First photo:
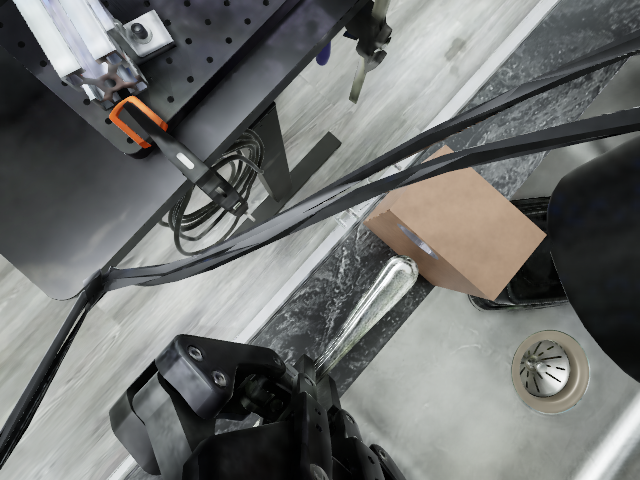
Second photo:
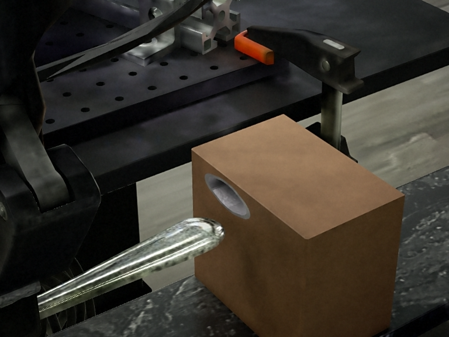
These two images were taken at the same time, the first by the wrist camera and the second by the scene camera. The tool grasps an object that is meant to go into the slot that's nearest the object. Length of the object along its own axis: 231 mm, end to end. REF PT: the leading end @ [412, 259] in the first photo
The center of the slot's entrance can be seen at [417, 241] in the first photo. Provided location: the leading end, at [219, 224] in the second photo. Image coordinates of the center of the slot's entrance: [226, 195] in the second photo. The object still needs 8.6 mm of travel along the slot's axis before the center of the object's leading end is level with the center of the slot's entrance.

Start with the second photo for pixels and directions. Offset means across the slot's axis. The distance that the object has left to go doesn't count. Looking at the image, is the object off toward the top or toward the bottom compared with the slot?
It's off toward the bottom of the image.

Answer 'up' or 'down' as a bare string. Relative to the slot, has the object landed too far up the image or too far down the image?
down

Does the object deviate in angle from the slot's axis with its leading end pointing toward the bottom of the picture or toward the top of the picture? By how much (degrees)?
up, 1 degree

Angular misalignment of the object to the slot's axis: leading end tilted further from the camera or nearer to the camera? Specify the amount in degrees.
nearer, 1 degree
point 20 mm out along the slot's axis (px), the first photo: [396, 266]
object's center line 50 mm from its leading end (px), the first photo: [361, 319]
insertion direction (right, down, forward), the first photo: [0.66, -0.75, 0.07]
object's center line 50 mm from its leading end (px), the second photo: [116, 271]
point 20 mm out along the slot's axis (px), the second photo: [187, 212]
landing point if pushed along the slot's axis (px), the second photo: [236, 217]
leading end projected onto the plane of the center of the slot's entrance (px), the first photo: [421, 249]
